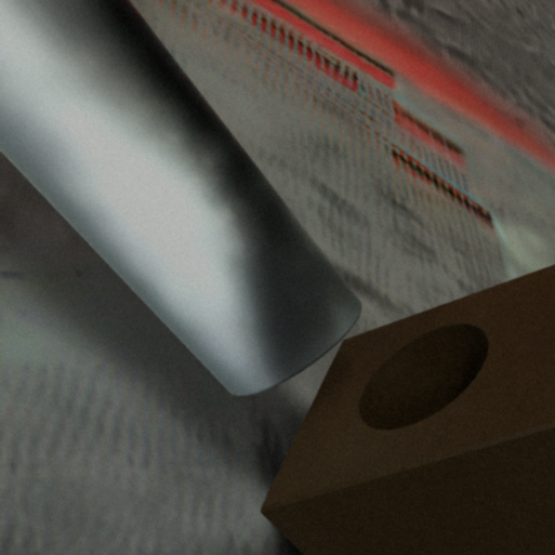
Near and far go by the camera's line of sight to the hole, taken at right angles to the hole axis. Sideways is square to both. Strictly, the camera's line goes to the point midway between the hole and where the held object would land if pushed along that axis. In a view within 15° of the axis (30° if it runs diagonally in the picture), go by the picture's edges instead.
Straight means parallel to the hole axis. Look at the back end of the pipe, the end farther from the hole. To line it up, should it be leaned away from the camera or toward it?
Toward it
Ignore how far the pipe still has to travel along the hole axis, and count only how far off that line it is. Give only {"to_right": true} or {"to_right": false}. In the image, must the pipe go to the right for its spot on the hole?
{"to_right": true}
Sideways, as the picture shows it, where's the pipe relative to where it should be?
Too far left
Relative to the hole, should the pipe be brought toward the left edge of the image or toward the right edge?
It should be brought toward the right edge.
